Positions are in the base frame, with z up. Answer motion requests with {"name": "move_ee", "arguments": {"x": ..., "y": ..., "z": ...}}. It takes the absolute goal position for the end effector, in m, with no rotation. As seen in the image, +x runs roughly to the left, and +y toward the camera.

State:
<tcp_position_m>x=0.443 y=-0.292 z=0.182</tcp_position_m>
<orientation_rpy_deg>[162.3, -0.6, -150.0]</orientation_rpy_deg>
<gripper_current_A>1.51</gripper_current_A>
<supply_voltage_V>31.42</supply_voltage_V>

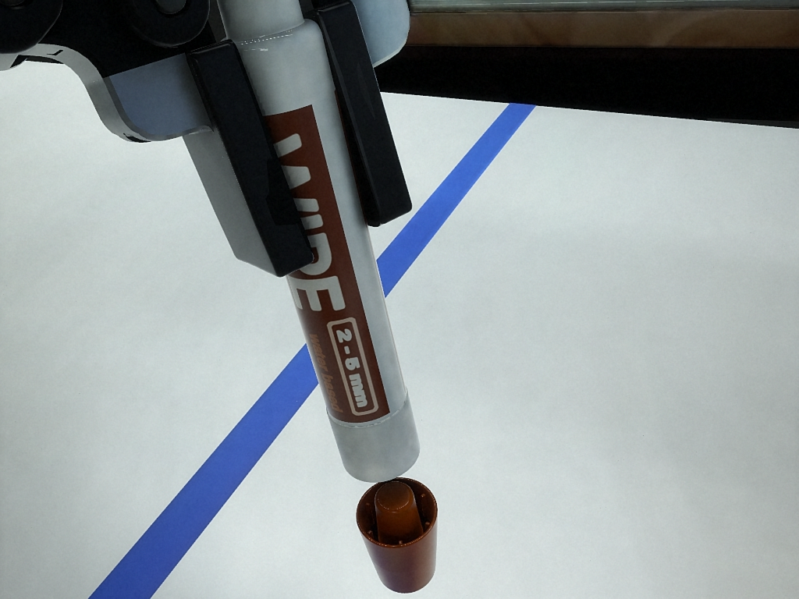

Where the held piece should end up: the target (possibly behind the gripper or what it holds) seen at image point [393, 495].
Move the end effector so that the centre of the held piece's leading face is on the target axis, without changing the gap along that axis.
{"name": "move_ee", "arguments": {"x": 0.442, "y": -0.285, "z": 0.182}}
